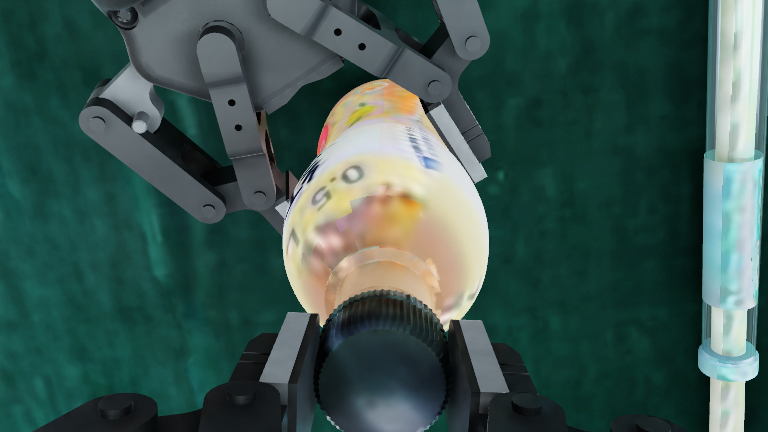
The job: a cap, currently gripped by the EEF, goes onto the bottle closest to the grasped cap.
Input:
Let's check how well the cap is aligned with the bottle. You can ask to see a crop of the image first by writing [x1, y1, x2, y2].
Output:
[260, 232, 460, 432]
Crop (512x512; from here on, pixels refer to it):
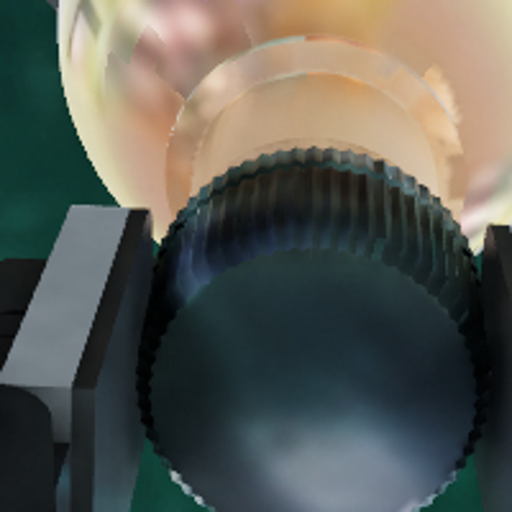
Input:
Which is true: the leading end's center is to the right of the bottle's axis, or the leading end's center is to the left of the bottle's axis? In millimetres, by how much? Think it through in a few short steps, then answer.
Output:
Leading end at [315, 300], bottle at [313, 257]
Gap along the axis ≈ 7.4 mm
Pushed straight on, it lands at [316, 259]
Its miss has a component of 3.0 px to the right
Scale that way ≈ 10.65 px/mm
Offset = 3.0 / 10.65 = 0.3 mm
Answer: right, 0.3 mm
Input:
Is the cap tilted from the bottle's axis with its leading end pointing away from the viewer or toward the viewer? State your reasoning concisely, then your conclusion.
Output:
If it were straight, the cap would be seen about 30° from end-on
It's seen about 27° from end-on
Its rear end leans 30 - 27 = 3° toward the viewer, so its leading end points away from the viewer
Answer: away
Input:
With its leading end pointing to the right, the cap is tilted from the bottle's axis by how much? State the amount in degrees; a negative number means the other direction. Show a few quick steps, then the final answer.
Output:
Leading end at [315, 300]
10 mm back along its center line: [313, 355]
If it were straight, that would be at [313, 361]
The difference has a component of 0.3 px to the right
At about 11.8 px/mm, that's 0.3 / 11.8 = 0.0 mm
Its rear end leans asin(0.0 / 10) = 0° that way
Answer: 0
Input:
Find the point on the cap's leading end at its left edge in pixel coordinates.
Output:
[148, 295]
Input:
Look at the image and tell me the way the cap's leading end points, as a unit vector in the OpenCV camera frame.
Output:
[0.01, -0.28, 0.96]
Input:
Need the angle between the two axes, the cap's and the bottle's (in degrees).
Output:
3°
